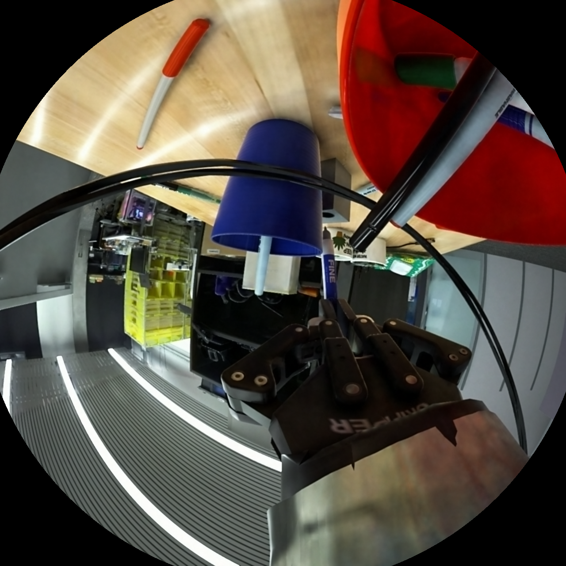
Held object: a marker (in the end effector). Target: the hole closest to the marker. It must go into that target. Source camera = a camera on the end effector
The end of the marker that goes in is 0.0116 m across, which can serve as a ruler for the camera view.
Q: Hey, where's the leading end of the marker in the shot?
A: [325, 226]
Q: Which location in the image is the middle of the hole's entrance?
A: [326, 215]
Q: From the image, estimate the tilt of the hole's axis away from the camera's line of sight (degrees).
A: 71
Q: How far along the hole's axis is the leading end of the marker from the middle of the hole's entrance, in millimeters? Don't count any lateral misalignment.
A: 11.2 mm
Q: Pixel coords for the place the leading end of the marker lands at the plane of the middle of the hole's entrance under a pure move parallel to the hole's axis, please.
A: [326, 214]
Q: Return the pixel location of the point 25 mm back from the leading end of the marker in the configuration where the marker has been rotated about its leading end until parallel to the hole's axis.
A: [322, 253]
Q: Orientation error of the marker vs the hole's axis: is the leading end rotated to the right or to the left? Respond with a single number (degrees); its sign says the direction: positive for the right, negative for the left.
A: -10
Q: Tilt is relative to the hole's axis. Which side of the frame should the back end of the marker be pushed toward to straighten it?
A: Left
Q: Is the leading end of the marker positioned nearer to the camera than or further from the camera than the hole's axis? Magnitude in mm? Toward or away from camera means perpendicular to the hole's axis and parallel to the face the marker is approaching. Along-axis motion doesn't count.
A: Hard to tell from this view: somewhere between 11.0 mm nearer and 1.0 mm further. A closer look or another angle would help.
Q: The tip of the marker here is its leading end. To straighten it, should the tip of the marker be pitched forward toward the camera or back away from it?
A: The tip should be pitched forward toward the camera.
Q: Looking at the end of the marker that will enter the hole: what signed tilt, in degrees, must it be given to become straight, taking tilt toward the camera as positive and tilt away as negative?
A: 11°
